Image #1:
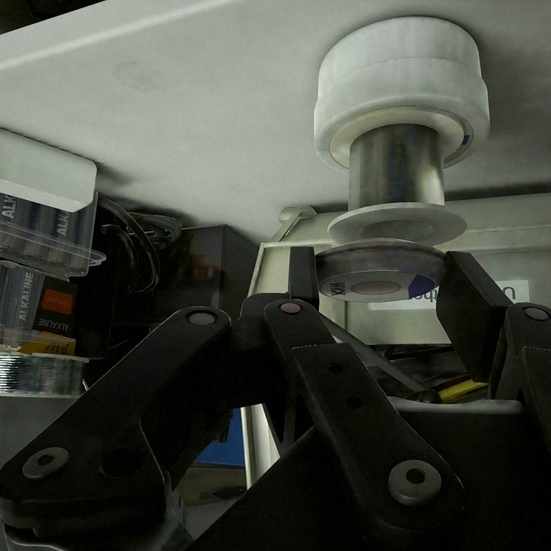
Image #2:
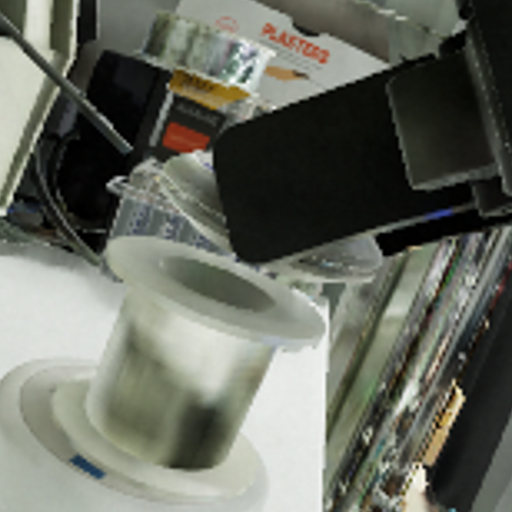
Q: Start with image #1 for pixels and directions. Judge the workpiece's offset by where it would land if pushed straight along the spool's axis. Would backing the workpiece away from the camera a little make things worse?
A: No
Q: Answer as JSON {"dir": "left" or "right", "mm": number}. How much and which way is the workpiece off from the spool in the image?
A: {"dir": "left", "mm": 6.3}
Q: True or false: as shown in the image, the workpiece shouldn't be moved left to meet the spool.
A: True
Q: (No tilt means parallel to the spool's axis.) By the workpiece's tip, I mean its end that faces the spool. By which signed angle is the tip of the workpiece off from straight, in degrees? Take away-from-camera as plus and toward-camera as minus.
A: +4°
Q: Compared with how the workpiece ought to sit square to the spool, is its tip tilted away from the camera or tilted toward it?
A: Away from the camera
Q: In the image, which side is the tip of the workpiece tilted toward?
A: Left
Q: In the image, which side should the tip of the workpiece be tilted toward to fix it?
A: Right
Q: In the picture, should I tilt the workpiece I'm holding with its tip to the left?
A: No
